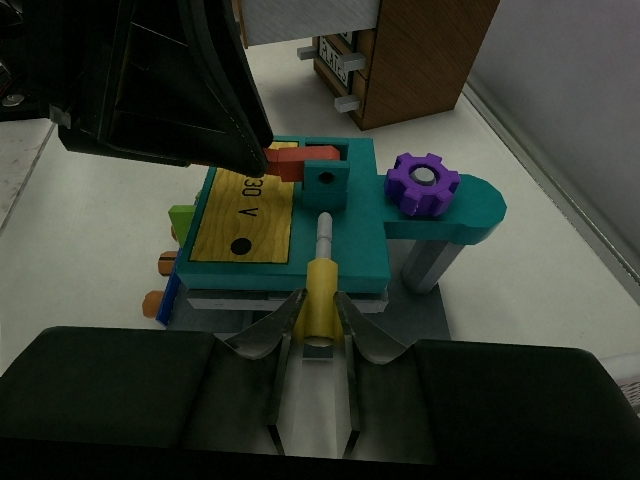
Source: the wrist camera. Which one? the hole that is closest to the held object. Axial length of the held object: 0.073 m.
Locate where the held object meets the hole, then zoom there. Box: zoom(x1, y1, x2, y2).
zoom(270, 160, 380, 270)
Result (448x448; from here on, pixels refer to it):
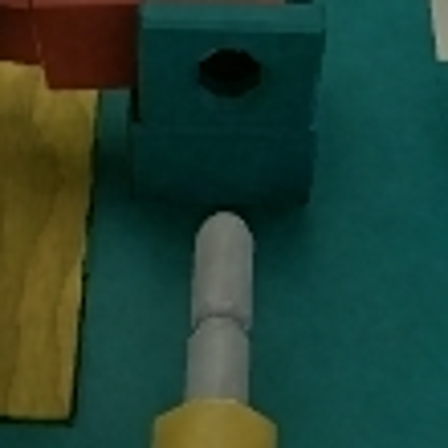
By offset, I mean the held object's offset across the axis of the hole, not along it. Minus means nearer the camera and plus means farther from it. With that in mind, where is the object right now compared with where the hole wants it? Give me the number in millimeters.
+2.1 mm
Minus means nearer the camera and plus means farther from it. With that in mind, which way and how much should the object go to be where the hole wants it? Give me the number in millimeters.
-2.1 mm
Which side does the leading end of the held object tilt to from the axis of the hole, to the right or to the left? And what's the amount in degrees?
right, 1°
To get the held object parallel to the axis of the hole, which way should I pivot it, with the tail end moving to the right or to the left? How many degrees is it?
right, 1°
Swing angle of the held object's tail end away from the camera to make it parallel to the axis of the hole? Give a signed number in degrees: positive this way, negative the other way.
1
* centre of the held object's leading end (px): [225, 223]
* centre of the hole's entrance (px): [229, 79]
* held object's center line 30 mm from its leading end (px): [216, 402]
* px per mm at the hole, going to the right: 6.5
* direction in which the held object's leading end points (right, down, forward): [0.05, -0.82, 0.58]
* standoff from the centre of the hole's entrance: 26.5 mm
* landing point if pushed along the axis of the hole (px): [229, 89]
